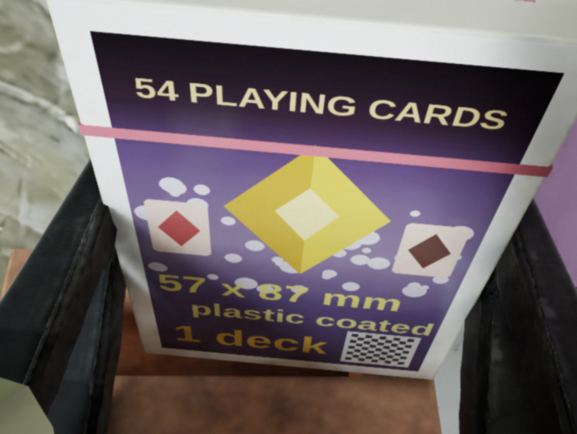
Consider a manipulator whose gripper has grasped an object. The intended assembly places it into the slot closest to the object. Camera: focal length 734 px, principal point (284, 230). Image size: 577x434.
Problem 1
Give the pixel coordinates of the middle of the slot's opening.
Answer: (209, 322)
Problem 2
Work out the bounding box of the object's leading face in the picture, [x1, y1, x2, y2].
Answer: [143, 273, 434, 381]
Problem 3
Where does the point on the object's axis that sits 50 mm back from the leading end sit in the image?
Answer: (308, 182)
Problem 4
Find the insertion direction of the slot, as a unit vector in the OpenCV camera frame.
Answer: [-0.05, 0.58, 0.82]
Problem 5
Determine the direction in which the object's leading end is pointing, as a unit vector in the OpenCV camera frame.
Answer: [-0.04, 0.55, 0.83]
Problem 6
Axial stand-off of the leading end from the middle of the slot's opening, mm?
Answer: 1.1 mm
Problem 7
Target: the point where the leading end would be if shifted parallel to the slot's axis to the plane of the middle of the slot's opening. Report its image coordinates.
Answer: (291, 327)
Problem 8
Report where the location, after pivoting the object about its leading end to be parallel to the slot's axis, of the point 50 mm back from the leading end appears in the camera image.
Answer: (310, 176)
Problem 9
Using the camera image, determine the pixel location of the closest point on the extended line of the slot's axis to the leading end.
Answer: (209, 319)
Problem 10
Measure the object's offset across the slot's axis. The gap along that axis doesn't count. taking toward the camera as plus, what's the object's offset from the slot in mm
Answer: +0.9 mm
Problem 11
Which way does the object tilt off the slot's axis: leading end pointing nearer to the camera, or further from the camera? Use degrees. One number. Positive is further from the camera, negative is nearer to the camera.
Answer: 1
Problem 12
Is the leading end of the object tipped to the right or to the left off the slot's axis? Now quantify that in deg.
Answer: 0°
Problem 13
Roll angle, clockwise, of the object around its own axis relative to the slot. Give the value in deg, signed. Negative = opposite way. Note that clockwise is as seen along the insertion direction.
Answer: 6
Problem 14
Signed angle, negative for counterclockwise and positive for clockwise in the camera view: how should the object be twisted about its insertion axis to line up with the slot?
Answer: -6°
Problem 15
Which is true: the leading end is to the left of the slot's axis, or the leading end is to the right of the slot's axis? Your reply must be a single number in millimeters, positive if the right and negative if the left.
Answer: 17.7
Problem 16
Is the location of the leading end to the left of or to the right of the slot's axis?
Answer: right
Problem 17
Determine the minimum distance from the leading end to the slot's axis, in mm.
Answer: 17.7 mm
